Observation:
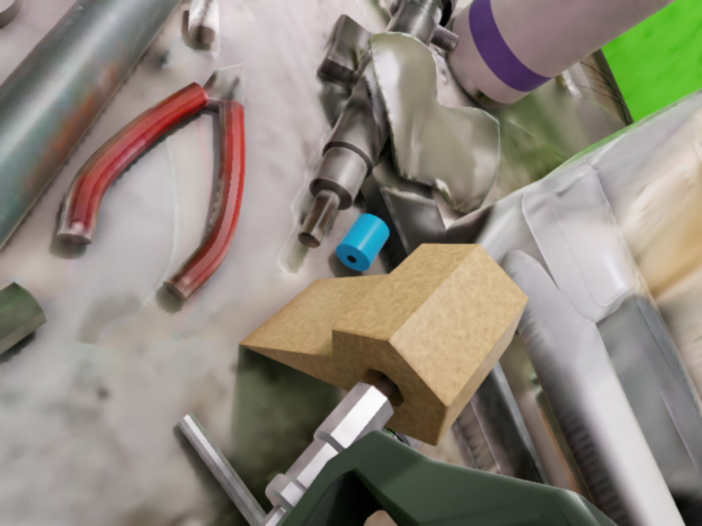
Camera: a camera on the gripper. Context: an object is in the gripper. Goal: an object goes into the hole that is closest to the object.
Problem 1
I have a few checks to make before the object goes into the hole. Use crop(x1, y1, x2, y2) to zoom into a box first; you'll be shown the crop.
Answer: crop(220, 276, 470, 526)
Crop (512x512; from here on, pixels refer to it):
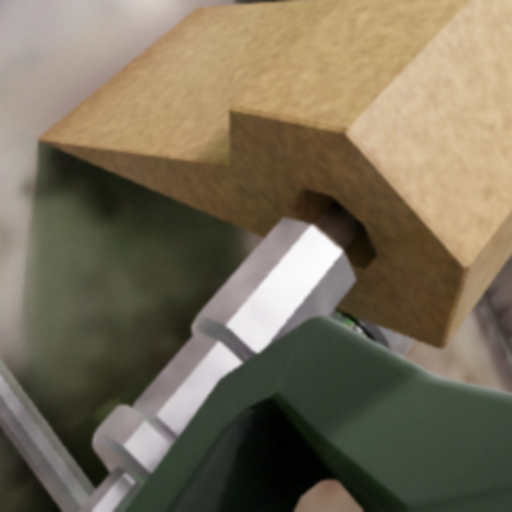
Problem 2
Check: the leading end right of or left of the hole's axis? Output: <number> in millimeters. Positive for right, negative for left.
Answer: 0.3
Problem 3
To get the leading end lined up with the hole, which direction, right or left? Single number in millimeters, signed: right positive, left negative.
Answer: -0.3
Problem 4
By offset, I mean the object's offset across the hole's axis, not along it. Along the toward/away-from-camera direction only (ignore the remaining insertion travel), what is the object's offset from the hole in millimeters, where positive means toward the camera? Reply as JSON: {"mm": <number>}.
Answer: {"mm": 3.3}
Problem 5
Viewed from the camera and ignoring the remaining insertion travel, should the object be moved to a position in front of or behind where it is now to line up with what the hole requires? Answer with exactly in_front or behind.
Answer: behind
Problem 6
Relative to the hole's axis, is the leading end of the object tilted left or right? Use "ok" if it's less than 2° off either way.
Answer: ok
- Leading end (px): [317, 251]
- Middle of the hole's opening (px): [333, 228]
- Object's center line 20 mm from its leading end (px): [213, 377]
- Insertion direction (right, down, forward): [0.63, -0.53, 0.56]
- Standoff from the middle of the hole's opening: 5.4 mm
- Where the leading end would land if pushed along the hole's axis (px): [343, 221]
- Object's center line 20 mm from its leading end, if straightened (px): [210, 374]
